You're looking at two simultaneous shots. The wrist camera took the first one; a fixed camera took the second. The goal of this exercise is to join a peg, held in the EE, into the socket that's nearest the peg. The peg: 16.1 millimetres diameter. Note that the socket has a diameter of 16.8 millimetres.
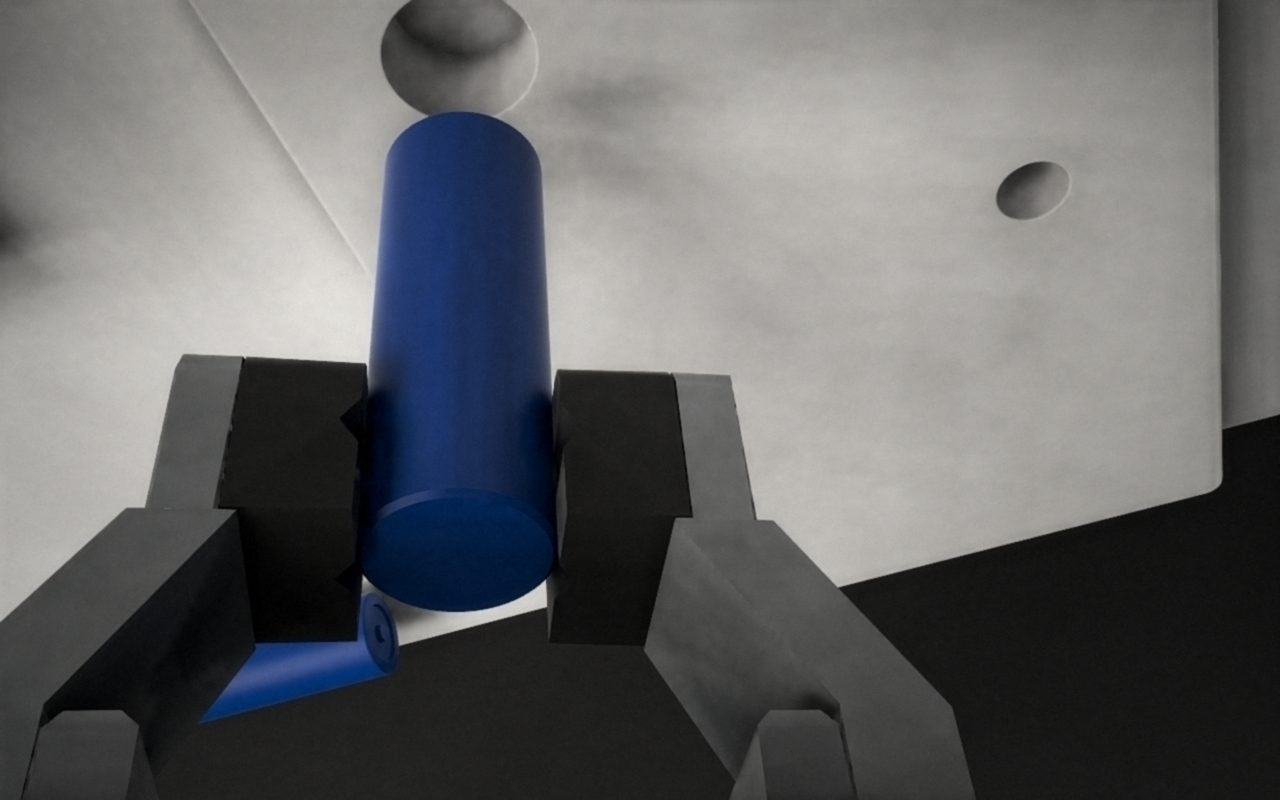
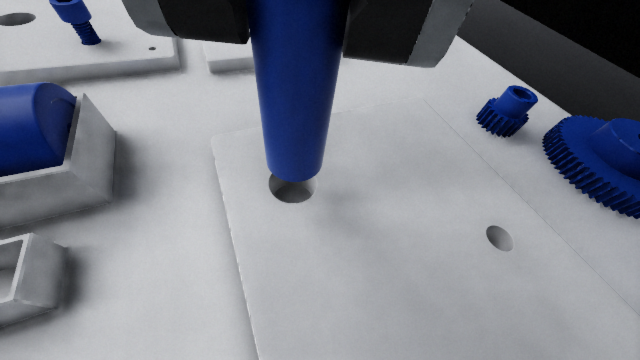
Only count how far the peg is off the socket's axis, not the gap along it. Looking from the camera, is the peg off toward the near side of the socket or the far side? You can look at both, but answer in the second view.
Near side
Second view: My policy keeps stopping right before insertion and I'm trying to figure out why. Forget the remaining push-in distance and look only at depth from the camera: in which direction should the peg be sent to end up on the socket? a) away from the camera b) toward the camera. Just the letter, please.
a
